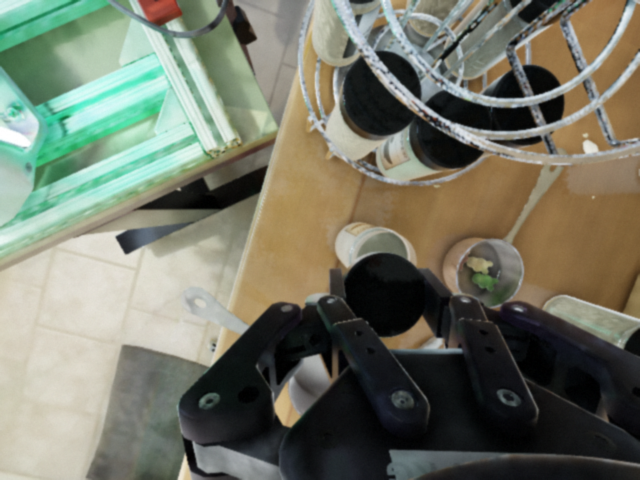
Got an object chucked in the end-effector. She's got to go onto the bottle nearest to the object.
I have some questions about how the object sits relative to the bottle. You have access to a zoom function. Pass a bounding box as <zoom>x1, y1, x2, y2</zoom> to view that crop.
<zoom>280, 200, 460, 380</zoom>
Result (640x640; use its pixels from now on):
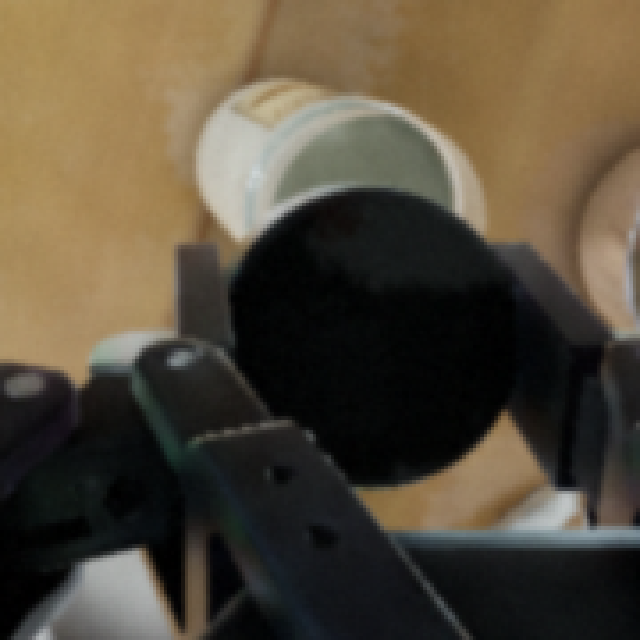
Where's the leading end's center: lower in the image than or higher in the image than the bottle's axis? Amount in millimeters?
Lower, 11 mm
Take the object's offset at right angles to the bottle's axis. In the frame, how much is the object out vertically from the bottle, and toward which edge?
11 mm, toward the bottom edge
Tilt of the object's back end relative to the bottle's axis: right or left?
Left
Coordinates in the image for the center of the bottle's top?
(357, 212)
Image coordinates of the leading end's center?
(354, 324)
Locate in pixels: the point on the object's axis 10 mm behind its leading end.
(368, 336)
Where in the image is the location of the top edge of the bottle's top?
(360, 115)
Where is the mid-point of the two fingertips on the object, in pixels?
(346, 296)
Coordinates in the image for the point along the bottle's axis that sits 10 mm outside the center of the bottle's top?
(373, 221)
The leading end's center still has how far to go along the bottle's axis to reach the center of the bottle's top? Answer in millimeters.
36 mm
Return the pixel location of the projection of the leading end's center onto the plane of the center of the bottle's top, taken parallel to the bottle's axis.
(301, 271)
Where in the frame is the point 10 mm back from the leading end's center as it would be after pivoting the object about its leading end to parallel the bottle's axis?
(373, 343)
